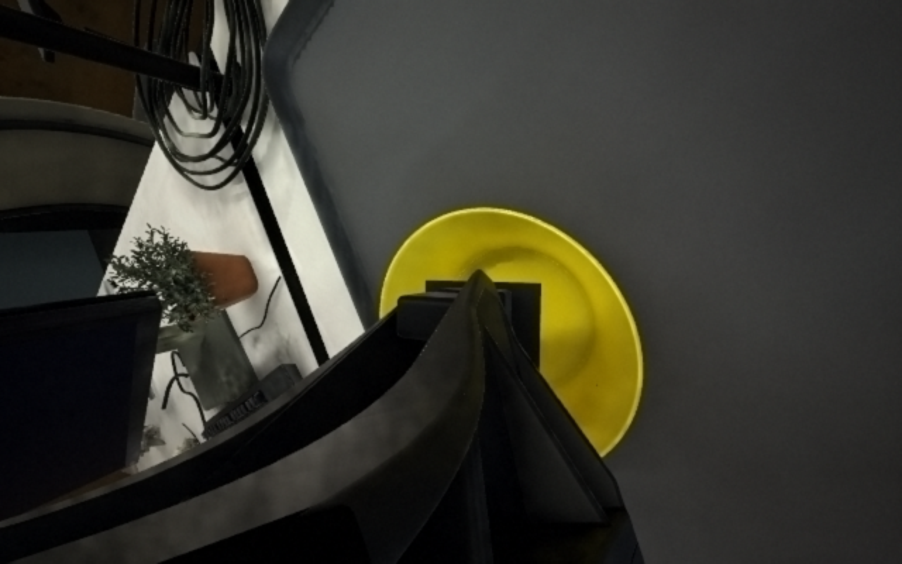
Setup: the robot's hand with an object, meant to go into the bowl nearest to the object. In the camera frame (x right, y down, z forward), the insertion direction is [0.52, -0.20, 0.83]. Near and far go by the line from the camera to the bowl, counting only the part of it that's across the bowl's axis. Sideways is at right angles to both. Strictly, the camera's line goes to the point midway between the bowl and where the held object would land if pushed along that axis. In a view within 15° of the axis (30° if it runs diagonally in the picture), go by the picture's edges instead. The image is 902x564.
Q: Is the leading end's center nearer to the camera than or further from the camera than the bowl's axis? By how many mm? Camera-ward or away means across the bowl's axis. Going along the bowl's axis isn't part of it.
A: Nearer, 24.2 mm
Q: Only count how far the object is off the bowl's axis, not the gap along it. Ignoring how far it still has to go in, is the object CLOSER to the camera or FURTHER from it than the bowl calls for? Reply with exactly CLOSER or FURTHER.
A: CLOSER
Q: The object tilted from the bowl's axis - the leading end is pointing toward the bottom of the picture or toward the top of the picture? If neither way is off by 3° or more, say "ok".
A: ok
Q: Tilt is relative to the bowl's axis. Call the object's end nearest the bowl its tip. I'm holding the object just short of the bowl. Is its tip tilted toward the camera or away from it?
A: Away from the camera.
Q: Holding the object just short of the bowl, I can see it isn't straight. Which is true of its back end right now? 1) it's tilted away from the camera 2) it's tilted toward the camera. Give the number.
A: 2
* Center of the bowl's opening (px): x=480, y=349
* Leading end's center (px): x=478, y=351
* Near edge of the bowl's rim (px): x=586, y=255
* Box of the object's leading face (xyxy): [426, 280, 541, 433]
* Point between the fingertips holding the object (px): x=445, y=290
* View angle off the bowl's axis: 36°
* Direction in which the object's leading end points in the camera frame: [0.41, -0.04, 0.91]
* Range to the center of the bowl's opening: 19.9 cm
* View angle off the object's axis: 24°
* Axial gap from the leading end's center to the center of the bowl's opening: 35.4 mm
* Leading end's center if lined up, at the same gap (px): x=451, y=374
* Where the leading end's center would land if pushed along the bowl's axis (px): x=505, y=328
